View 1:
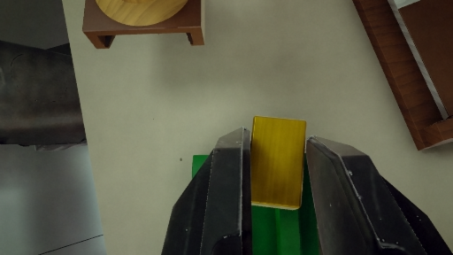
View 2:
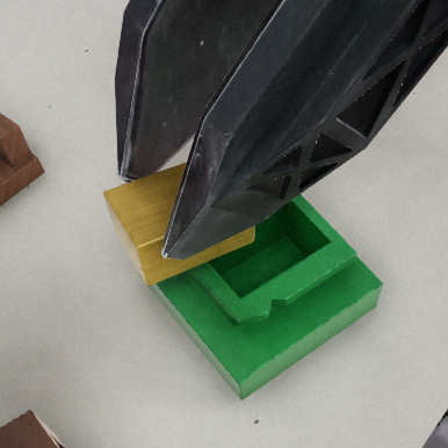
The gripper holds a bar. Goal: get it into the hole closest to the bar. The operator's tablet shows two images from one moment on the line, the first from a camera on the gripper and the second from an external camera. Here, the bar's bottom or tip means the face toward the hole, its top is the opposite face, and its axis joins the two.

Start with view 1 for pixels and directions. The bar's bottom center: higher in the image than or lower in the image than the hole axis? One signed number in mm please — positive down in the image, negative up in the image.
-16.4
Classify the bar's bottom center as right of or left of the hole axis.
Right
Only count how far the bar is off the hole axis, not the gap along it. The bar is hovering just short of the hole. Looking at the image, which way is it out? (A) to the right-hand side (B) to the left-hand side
A
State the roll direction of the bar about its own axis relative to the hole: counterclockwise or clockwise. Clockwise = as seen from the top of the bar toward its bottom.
Clockwise
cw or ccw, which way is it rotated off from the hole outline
cw
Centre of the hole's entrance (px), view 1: (253, 219)
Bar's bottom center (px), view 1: (273, 166)
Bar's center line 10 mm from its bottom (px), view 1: (275, 162)
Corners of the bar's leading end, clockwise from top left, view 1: (253, 126), (301, 131), (295, 210), (245, 204)
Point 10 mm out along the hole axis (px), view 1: (254, 218)
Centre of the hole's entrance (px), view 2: (264, 245)
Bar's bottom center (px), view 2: (186, 238)
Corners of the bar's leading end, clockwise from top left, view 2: (115, 233), (222, 192), (256, 243), (147, 288)
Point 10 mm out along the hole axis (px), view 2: (264, 218)
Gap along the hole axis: 8.1 mm
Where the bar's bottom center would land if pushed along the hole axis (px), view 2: (191, 259)
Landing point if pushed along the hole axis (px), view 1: (271, 170)
